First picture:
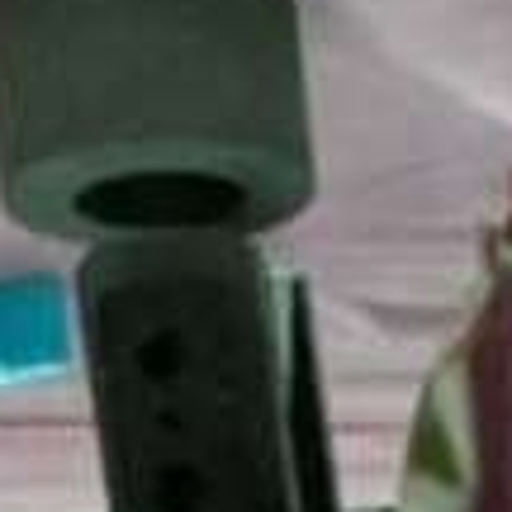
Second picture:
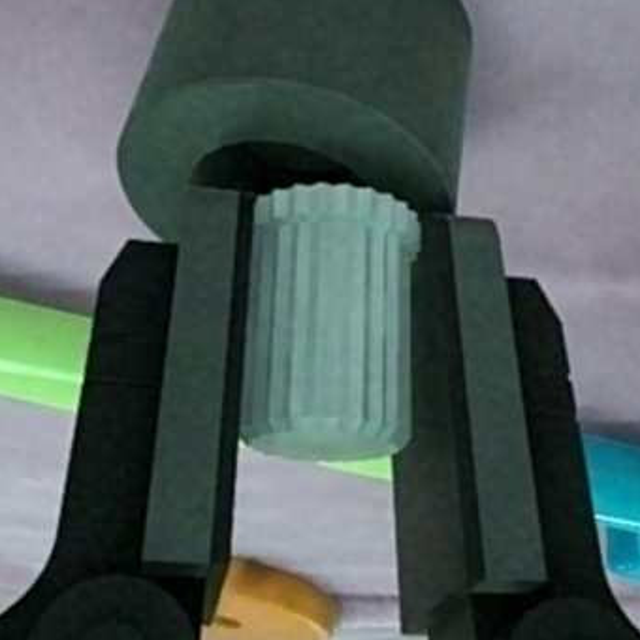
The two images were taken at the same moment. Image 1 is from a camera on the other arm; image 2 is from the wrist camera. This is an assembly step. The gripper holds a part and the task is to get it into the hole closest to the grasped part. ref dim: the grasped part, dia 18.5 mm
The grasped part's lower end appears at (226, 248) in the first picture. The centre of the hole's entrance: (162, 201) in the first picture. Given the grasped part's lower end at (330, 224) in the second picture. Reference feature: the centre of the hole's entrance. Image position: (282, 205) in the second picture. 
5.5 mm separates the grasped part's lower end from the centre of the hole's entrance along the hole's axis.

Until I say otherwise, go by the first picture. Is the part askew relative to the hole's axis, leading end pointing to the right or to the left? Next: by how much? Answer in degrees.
right, 7 deg
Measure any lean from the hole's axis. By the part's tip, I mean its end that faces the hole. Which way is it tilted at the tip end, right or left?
right
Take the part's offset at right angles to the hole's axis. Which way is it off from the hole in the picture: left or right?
Right
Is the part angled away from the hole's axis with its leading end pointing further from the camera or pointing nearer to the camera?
nearer
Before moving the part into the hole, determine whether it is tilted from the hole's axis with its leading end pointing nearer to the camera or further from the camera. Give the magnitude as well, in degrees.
nearer, 11 deg
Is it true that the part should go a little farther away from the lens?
No
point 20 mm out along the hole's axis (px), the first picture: (177, 355)
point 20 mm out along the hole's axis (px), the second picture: (245, 360)
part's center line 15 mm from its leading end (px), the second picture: (325, 362)
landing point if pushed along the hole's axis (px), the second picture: (338, 183)
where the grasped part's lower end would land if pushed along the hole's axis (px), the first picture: (222, 207)
